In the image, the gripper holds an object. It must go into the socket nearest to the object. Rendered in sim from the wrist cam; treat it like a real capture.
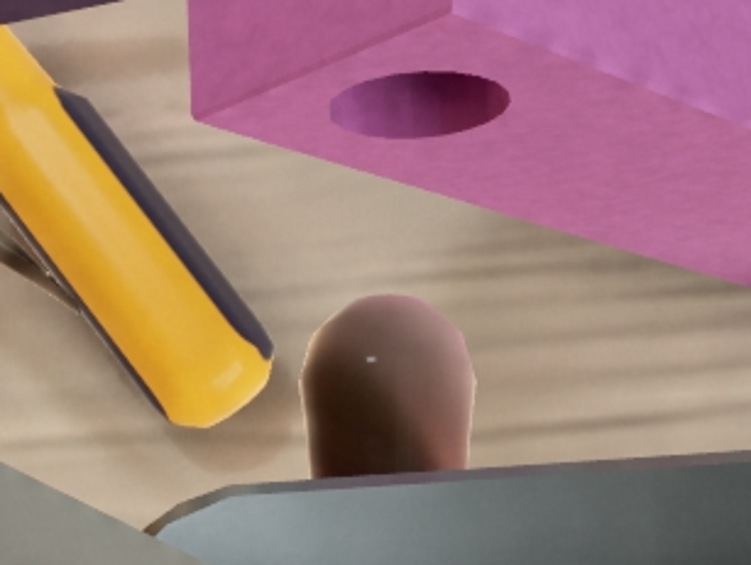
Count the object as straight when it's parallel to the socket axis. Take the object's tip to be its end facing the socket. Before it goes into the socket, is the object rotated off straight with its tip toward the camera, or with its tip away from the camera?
It's rotated with its tip away from the camera.

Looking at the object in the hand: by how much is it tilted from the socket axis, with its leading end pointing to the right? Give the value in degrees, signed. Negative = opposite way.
-0.7

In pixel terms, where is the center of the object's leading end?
x=383, y=300

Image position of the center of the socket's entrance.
x=418, y=106

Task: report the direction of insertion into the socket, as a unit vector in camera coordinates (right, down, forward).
[-0.04, -0.98, 0.18]

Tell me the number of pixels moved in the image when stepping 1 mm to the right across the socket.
10.8

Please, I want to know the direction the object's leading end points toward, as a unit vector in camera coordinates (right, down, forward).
[-0.04, -0.95, 0.30]

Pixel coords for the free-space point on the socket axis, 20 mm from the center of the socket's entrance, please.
x=430, y=315

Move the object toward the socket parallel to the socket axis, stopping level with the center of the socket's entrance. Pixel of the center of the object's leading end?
x=373, y=109
